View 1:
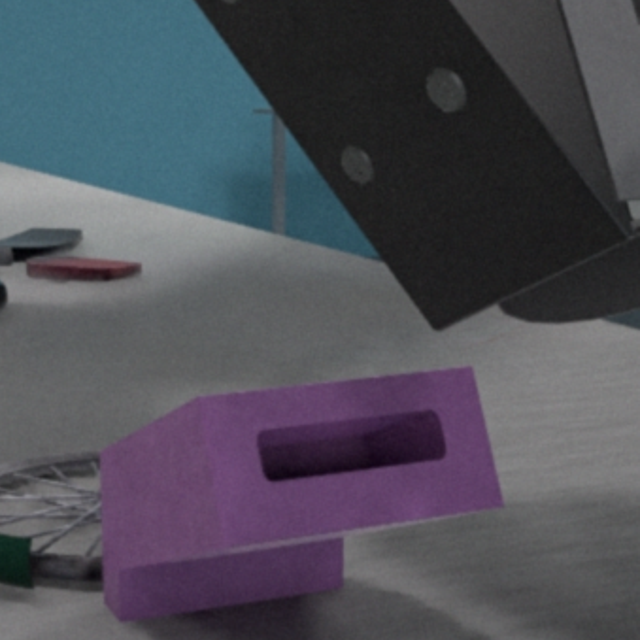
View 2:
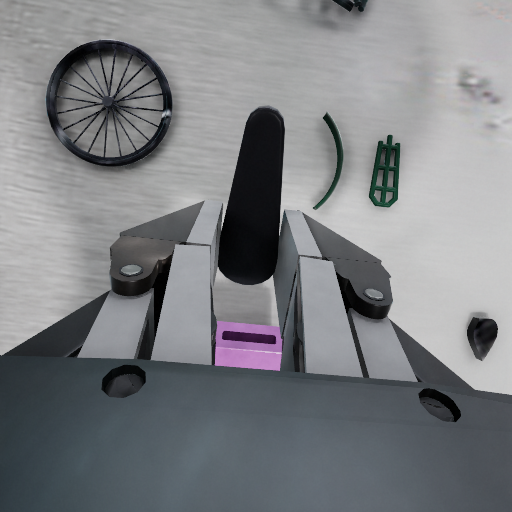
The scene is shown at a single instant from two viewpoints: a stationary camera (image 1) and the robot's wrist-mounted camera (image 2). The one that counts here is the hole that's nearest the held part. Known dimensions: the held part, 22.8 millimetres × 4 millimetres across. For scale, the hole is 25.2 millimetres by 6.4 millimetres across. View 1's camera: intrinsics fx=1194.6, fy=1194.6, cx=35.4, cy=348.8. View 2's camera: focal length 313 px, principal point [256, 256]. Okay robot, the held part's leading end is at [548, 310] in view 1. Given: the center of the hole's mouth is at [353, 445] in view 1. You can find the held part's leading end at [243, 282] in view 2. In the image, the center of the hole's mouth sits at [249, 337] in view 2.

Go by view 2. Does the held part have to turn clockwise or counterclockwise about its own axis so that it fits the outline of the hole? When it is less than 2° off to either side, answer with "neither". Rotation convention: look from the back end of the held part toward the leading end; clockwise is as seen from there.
Counterclockwise

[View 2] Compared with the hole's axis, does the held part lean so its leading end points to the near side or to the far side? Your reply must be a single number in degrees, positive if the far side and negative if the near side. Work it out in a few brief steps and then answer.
If it were straight, the held part would be seen about 59° from end-on
It's seen about 47° from end-on
Its back end leans 59 - 47 = 12° to the near side, so its leading end points to the far side
Answer: 12

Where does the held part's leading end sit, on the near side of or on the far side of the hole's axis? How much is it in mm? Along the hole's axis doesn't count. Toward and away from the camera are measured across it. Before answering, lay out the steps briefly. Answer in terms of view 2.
View 2: leading end at [243, 282], hole at [249, 337]
View 1: leading end at [548, 310], hole at [353, 445]
Let g be the gap along the axis, d the offset away from view 2's camera, and s the offset to the right in view 2
s ≈ -5.2 mm
In view 2 it looks 20.5 mm out along the axis: 0.76 g + 0.65 d + 0.01 s = 20.5
In view 1 it looks -6.5 mm across the axis (down is positive): 0.98 d - 0.21 s = -6.5
Solving: g = 33.7 mm, d = -7.7 mm
Answer: 7.7 mm to the near side

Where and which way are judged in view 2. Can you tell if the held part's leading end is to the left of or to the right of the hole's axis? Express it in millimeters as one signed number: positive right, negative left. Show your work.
Leading end at [243, 282], hole at [249, 337]
Gap along the axis ≈ 33.5 mm
Pushed straight in, it lands at [236, 347]
Its miss has a component of 11.4 px left
Scale that way ≈ 2.21 px/mm
Offset = 11.4 / 2.21 = 5.2 mm
Answer: -5.2

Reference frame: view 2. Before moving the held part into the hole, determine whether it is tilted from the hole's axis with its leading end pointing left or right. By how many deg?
1° left
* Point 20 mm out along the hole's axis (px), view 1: [442, 415]
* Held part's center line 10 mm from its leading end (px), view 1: [609, 259]
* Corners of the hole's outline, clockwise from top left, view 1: [254, 430], [437, 408], [448, 458], [264, 483]
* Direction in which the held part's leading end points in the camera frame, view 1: [-0.18, 0.43, 0.88]
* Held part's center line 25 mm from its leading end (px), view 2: [250, 229]
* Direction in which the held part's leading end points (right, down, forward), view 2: [-0.12, 0.78, 0.61]
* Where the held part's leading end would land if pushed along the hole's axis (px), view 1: [380, 381]
